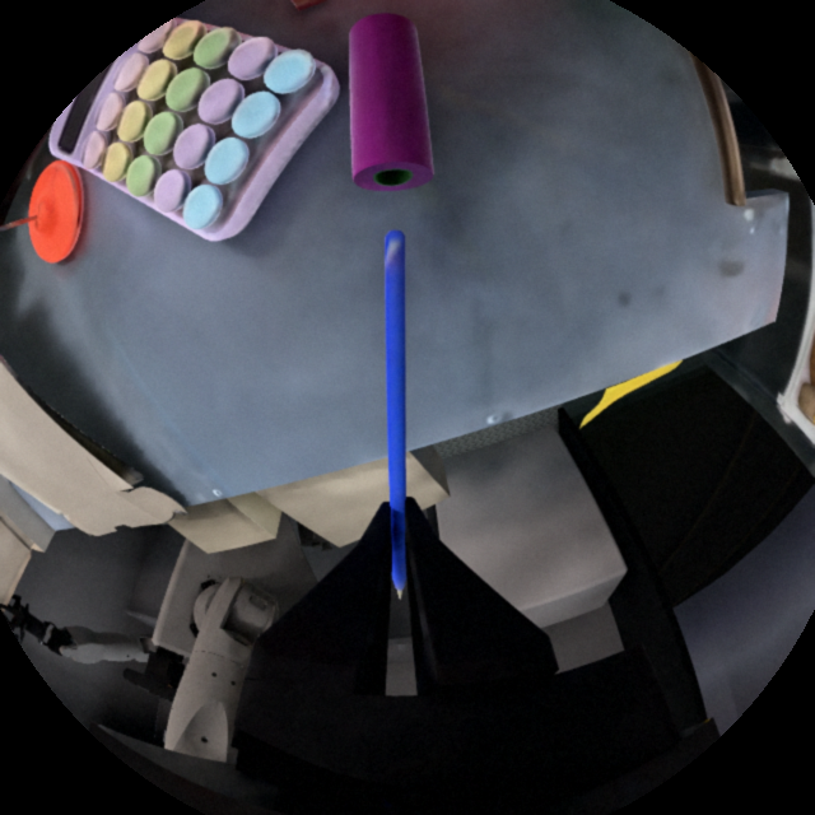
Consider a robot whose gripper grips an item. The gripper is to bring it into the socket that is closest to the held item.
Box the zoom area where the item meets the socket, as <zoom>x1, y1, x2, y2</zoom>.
<zoom>270, 140, 510, 380</zoom>
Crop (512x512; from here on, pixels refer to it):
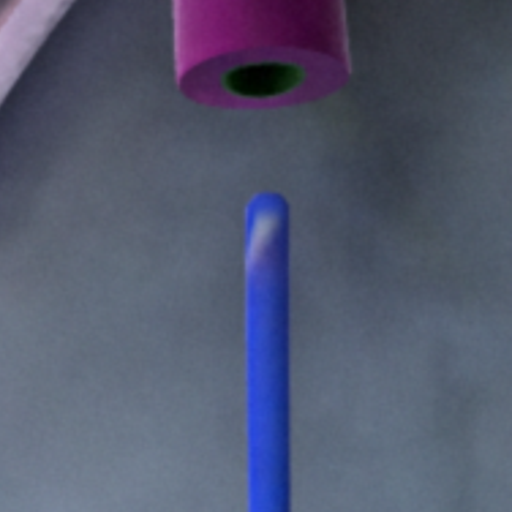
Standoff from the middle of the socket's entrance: 13 mm
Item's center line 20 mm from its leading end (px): [268, 337]
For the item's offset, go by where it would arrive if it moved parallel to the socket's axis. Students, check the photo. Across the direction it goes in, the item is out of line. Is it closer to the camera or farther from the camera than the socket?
Farther
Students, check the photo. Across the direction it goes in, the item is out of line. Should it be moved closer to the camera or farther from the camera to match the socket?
Closer
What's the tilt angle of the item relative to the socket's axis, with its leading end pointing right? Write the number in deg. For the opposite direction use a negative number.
4
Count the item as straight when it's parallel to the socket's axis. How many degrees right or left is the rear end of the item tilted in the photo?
4° left.
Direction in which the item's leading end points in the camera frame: [0.00, -0.95, -0.31]
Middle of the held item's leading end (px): [267, 193]
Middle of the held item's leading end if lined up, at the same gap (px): [270, 175]
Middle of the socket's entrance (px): [263, 81]
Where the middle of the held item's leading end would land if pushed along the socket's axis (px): [262, 107]
